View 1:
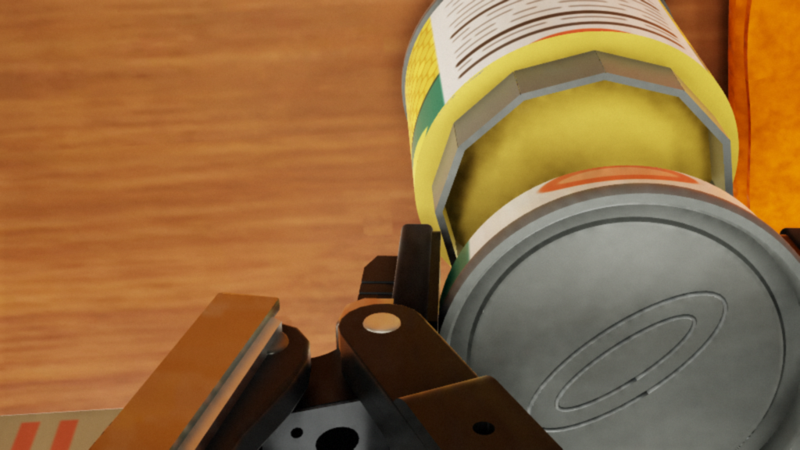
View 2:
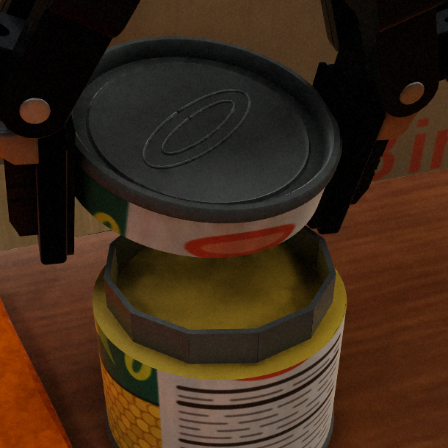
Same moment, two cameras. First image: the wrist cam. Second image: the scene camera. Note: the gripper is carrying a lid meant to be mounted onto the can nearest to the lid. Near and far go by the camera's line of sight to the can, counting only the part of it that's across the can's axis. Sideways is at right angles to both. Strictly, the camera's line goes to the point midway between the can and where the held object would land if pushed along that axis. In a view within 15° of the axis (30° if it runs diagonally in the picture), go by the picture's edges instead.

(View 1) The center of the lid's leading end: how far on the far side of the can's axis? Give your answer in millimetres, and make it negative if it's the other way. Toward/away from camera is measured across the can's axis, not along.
12.4

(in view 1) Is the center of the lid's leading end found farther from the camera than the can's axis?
Yes

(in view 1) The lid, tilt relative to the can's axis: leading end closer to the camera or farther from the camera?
Farther

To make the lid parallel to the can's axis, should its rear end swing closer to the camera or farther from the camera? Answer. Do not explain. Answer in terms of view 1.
Farther
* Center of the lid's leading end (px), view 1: [614, 336]
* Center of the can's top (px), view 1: [585, 208]
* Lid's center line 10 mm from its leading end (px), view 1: [624, 365]
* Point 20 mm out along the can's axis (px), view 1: [609, 277]
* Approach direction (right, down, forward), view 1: [-0.04, -0.60, 0.80]
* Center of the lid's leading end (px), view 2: [193, 158]
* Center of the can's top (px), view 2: [218, 258]
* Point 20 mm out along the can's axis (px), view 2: [218, 185]
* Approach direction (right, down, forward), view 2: [0.03, 0.85, 0.53]
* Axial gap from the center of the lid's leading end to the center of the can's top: 21.4 mm
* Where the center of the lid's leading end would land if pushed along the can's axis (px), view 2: [195, 233]
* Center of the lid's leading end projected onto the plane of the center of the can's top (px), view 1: [588, 259]

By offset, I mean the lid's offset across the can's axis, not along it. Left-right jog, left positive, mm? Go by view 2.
-5.5 mm

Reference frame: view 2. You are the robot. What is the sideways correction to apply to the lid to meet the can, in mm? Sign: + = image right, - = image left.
+5.5 mm
